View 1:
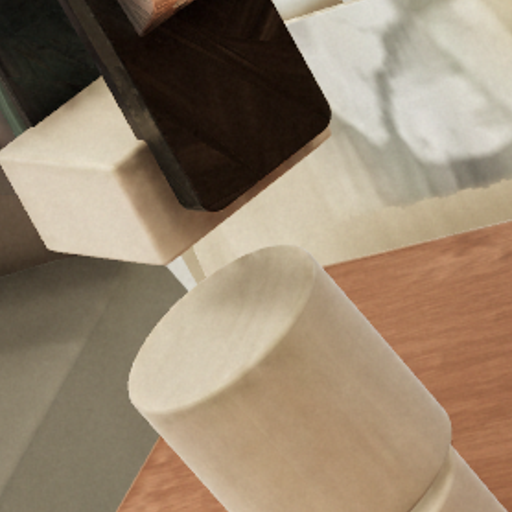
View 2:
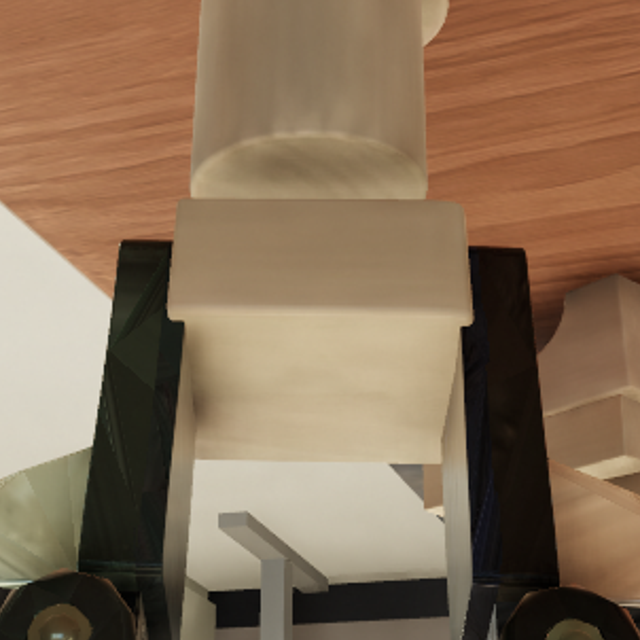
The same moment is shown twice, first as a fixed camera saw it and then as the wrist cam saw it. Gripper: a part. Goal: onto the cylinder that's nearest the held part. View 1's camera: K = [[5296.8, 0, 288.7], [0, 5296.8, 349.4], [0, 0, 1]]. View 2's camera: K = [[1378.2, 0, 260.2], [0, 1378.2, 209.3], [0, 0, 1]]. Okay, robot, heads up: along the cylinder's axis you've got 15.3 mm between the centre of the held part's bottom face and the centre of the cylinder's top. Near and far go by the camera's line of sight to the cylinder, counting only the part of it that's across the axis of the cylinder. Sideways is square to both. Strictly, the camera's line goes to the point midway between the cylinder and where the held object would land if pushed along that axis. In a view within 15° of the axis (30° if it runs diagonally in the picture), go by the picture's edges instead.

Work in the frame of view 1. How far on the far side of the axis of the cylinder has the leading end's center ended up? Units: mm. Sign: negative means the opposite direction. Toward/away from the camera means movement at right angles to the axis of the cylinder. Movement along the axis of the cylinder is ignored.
1

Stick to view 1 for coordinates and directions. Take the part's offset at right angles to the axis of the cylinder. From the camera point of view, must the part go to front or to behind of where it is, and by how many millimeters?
To front, 1 mm

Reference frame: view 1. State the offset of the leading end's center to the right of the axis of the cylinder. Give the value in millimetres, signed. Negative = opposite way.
8

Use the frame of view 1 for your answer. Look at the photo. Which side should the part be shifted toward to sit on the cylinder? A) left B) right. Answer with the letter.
A

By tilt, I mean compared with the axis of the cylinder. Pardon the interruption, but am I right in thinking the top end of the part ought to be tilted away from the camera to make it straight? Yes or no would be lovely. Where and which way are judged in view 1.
No

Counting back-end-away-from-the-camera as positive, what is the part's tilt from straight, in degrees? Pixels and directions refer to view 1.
4 degrees
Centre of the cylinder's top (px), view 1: (218, 325)
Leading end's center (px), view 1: (192, 193)
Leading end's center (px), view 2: (321, 282)
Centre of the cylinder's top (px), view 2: (307, 196)
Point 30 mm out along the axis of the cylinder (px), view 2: (305, 434)
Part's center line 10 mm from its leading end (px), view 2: (321, 357)
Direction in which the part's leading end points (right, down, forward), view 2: [0.03, -0.76, 0.65]
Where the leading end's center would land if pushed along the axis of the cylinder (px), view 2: (321, 162)
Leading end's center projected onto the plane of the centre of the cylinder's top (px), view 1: (266, 278)

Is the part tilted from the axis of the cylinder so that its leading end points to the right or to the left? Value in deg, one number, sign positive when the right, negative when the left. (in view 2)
0

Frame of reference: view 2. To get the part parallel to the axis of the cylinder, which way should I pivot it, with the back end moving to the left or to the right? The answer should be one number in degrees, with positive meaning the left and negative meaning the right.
0

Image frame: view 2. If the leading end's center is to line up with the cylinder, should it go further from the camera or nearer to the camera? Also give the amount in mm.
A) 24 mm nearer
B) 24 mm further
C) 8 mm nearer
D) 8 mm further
D

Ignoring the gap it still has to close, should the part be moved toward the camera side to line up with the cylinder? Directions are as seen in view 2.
No
